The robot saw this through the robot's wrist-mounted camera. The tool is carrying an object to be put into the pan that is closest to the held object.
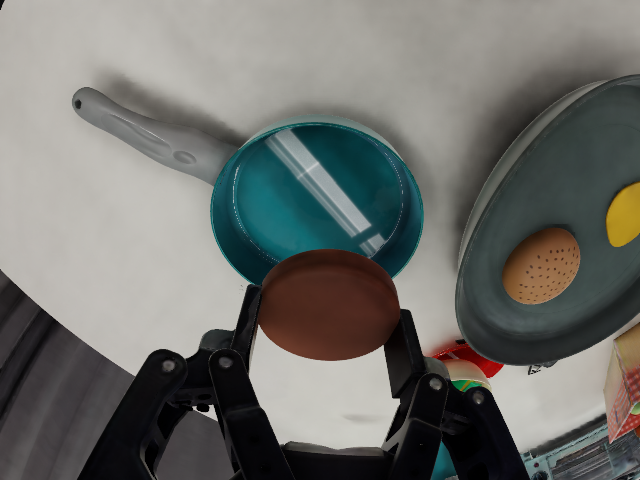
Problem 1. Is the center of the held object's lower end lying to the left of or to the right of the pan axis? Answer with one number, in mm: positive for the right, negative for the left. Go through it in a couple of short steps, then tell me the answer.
Leading end at (329, 301), pan at (315, 229)
Gap along the axis ≈ 35.2 mm
Pushed straight in, it lands at (330, 254)
Its miss has a component of 16.3 px to the right
Scale that way ≈ 1.87 px/mm
Offset = 16.3 / 1.87 = 8.7 mm
Answer: 8.7
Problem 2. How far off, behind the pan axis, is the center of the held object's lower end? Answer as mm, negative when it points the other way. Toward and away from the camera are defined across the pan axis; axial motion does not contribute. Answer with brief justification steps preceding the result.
Leading end at (329, 301), pan at (315, 229)
Gap along the axis ≈ 35.2 mm
Pushed straight in, it lands at (330, 254)
Its miss has a component of 23.8 px away from the viewer
Scale that way ≈ 1.51 px/mm
Offset = 23.8 / 1.51 = 15.8 mm
Answer: 15.8
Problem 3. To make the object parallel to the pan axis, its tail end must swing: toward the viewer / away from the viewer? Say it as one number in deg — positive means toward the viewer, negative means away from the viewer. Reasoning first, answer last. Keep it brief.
If it were straight, the object would be seen about 47° from end-on
It's seen about 47° from end-on
Its tail end leans 47 - 47 = 0°
Answer: 0
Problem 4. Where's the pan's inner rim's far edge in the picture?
(313, 302)
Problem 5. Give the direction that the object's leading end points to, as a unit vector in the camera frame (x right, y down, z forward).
[0.04, -0.59, 0.80]
